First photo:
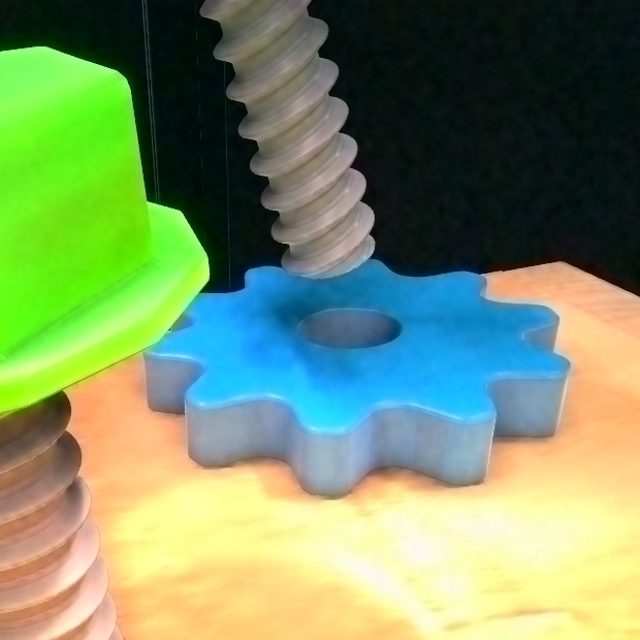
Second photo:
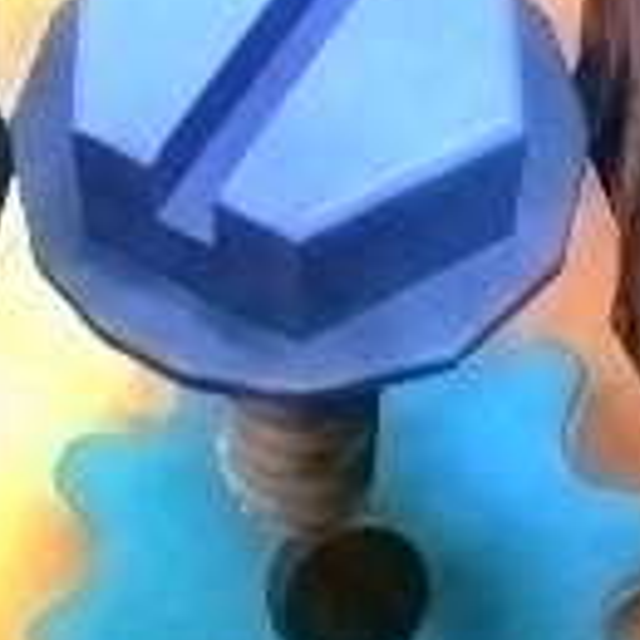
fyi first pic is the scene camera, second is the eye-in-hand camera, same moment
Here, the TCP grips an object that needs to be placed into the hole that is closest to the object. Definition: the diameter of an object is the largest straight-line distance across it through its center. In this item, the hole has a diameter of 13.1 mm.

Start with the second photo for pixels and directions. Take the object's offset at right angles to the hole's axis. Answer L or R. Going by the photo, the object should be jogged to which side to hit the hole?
R
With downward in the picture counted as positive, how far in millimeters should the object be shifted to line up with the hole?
+8 mm
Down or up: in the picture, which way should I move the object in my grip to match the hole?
down
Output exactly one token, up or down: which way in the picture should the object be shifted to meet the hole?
down
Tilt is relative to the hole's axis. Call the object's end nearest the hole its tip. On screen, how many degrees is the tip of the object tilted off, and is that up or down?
15°, down
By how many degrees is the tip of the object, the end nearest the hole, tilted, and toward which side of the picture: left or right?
9° to the left
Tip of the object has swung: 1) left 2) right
1
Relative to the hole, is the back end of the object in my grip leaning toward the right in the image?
Yes
